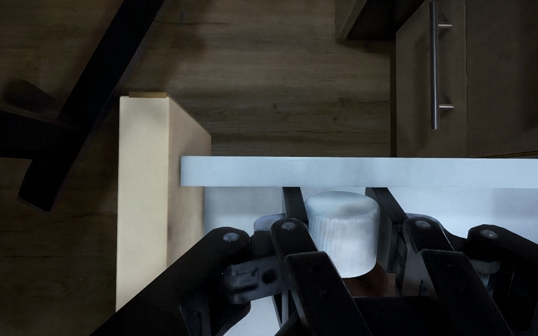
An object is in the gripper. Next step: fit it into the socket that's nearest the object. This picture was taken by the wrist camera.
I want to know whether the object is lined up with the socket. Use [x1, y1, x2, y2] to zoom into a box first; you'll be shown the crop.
[250, 160, 420, 330]
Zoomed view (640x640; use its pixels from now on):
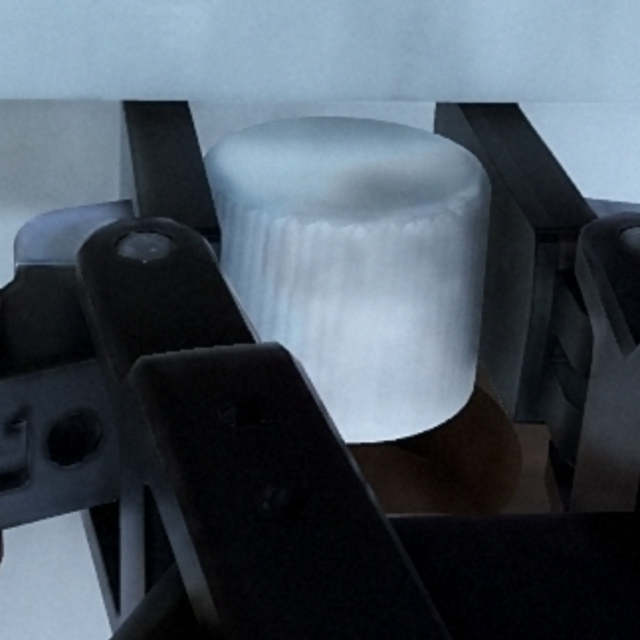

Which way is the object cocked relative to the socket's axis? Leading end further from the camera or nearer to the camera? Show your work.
Leading end at (327, 365)
20 mm back along its center line: (334, 192)
If it were straight, that would be at (343, 205)
The difference has a component of 14.1 px further from the camera
At about 4.89 px/mm, that's 14.1 / 4.89 = 2.9 mm
Its back end leans asin(2.9 / 20) = 8° that way, so its leading end points nearer to the camera
=> Nearer

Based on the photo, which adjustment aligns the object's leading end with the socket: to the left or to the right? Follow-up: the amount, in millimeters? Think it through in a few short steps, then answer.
Leading end at (327, 365), socket at (372, 432)
Gap along the axis ≈ 8.4 mm
Pushed straight in, it lands at (320, 427)
Its miss has a component of 52.3 px to the left
Scale that way ≈ 9.33 px/mm
Offset = 52.3 / 9.33 = 5.6 mm
=> 5.6 mm right

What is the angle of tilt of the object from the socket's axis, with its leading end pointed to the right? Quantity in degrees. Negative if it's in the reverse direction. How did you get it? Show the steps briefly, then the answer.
Leading end at (327, 365)
20 mm back along its center line: (334, 192)
If it were straight, that would be at (343, 205)
The difference has a component of 11.0 px to the left
At about 9.89 px/mm, that's 11.0 / 9.89 = 1.1 mm
Its back end leans asin(1.1 / 20) = 3° that way, so its leading end points to the right
=> 3

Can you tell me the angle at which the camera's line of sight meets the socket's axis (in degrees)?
51

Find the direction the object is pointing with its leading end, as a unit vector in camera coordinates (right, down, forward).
[0.01, 0.96, 0.27]

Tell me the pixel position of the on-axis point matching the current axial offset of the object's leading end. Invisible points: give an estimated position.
(380, 370)
